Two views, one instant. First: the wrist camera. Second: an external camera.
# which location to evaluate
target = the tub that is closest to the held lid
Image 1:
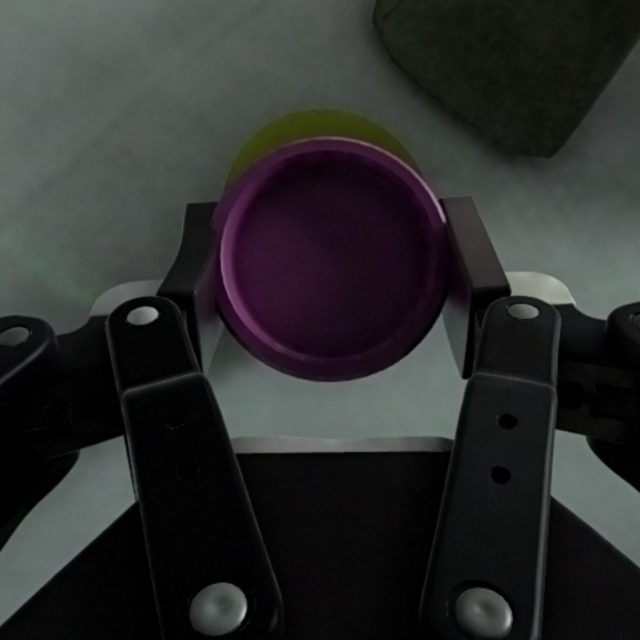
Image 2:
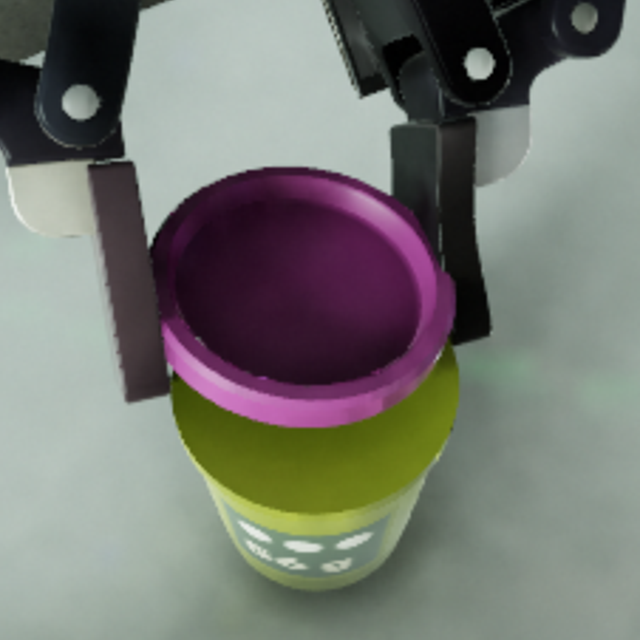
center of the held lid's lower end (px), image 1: (329, 259)
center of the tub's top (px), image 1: (329, 208)
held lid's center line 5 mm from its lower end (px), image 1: (329, 254)
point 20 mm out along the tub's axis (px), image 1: (347, 182)
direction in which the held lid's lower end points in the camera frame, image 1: [-0.02, 0.25, 0.97]
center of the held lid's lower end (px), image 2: (296, 295)
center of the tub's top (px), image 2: (313, 374)
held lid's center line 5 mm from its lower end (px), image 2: (300, 276)
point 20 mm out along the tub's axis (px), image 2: (306, 304)
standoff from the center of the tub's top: 5.2 mm
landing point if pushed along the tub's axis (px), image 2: (298, 313)
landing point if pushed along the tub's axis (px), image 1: (325, 264)
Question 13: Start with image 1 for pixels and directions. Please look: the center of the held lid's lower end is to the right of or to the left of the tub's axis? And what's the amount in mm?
0.9 mm left
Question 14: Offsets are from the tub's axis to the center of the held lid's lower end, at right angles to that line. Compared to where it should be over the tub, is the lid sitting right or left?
left
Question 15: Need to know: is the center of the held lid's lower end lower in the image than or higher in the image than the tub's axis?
lower
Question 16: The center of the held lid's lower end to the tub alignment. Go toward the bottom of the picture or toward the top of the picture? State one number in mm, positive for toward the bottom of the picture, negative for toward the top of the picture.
-12.3
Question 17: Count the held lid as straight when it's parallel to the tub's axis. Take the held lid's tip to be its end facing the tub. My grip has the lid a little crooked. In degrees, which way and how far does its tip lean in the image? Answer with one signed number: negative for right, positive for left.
-9.6°
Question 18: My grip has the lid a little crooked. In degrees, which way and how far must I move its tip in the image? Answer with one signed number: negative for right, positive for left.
9.6°
